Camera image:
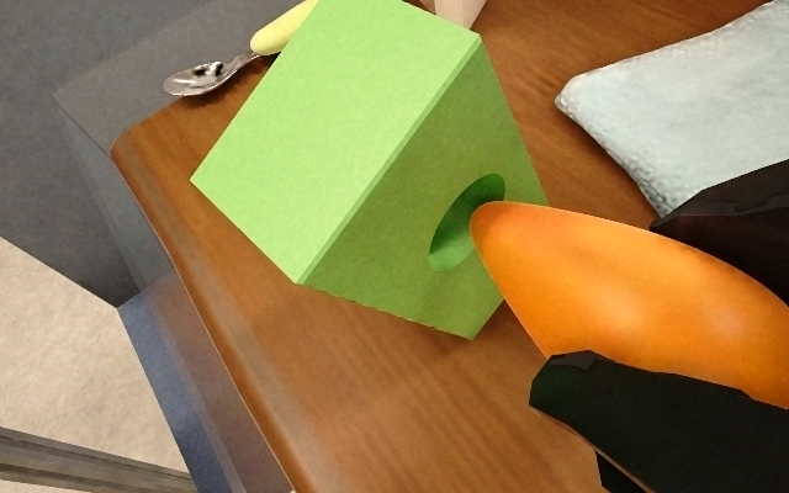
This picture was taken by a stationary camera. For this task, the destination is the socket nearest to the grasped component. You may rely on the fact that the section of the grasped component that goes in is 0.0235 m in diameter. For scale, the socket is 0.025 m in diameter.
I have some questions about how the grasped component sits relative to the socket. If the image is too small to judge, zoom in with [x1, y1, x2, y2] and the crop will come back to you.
[340, 0, 770, 430]
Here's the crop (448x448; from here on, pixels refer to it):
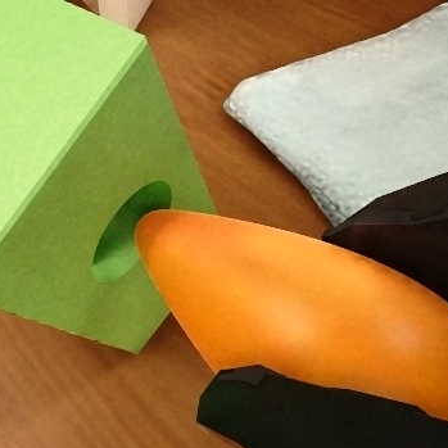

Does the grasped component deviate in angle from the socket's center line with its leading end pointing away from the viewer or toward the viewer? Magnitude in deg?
toward, 1°

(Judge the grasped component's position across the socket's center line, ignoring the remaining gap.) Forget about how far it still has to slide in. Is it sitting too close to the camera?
Yes

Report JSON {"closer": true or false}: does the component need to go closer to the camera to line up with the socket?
{"closer": false}

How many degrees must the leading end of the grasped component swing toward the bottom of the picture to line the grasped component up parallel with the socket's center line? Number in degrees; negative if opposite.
+1

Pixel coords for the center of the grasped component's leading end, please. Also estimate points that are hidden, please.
[139, 221]

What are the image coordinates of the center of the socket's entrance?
[133, 233]

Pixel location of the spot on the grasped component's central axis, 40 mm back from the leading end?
[331, 354]

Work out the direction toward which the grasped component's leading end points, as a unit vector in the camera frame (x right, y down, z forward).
[-0.69, -0.56, 0.47]

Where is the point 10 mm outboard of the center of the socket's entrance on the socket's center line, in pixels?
[171, 259]

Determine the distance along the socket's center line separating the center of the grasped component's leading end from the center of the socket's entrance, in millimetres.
2.7 mm

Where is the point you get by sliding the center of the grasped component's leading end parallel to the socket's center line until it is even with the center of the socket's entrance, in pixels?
[129, 214]
